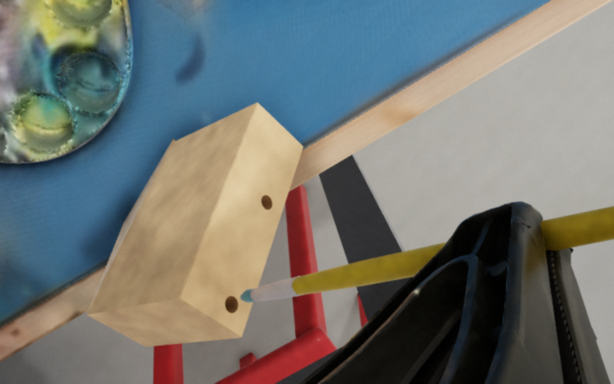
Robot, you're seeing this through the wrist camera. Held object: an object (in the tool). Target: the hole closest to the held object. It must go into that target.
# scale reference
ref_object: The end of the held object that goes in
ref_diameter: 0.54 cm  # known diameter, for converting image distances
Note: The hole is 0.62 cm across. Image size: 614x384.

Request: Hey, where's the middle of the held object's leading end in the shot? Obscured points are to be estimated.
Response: (242, 297)

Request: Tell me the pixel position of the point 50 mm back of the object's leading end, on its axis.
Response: (310, 283)

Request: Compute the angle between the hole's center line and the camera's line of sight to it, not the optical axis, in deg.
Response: 41.0°

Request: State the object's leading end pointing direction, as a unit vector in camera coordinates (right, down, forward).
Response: [-0.46, 0.23, 0.86]

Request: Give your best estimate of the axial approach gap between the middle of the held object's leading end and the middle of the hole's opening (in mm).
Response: 11.3 mm

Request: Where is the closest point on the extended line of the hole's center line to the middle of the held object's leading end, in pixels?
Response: (252, 301)

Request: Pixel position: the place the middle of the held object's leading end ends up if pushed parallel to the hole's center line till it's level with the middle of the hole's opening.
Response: (221, 300)

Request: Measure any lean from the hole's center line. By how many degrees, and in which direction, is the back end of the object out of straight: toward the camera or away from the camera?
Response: 20.4°, toward the camera

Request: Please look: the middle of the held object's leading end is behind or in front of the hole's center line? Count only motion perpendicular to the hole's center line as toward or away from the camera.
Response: in front
